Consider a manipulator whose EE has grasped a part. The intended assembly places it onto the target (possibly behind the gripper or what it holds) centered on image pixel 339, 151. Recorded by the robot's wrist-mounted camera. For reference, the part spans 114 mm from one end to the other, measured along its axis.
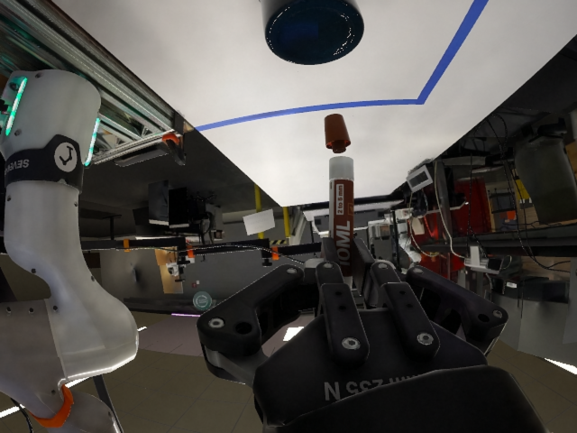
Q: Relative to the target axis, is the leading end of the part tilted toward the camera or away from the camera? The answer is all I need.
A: away
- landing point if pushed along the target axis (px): (339, 151)

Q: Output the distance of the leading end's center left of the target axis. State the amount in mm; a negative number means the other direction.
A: -0.2
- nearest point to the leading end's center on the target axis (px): (341, 160)
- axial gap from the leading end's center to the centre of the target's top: 7.0 mm
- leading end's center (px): (341, 160)
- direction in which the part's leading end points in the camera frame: [0.04, -0.99, 0.13]
